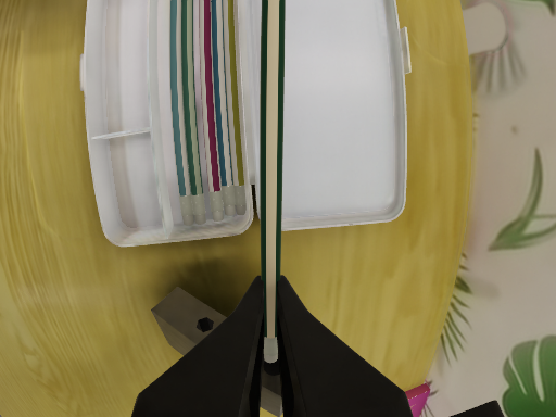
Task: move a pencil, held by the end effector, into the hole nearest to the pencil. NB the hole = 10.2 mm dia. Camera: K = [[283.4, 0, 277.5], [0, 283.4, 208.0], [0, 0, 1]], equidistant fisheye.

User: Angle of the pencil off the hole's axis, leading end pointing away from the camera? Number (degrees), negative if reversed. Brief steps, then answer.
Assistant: If it were straight, the pencil would be seen about 26° from end-on
It's seen about 40° from end-on
Its rear end leans 40 - 26 = 14° farther from the camera, so its leading end points closer to the camera
Answer: -14

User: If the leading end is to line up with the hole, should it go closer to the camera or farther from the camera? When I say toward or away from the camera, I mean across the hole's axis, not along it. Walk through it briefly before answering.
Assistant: Leading end at [270, 358], hole at [273, 366]
Gap along the axis ≈ 3.2 mm
Pushed straight in, it lands at [270, 361]
Its miss has a component of 4.8 px farther from the camera
Scale that way ≈ 1.79 px/mm
Offset = 4.8 / 1.79 = 2.7 mm
Answer: Closer

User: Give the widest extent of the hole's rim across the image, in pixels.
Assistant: 22

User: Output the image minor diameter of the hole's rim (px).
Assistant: 19

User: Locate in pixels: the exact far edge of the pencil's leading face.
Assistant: [270, 353]

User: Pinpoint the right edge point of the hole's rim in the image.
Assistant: [284, 366]

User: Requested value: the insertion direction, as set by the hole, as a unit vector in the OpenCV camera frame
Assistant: [-0.02, 0.83, 0.56]

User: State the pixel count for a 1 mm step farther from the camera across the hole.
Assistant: 1.8

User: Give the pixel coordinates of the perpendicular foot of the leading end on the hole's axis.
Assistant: [274, 363]
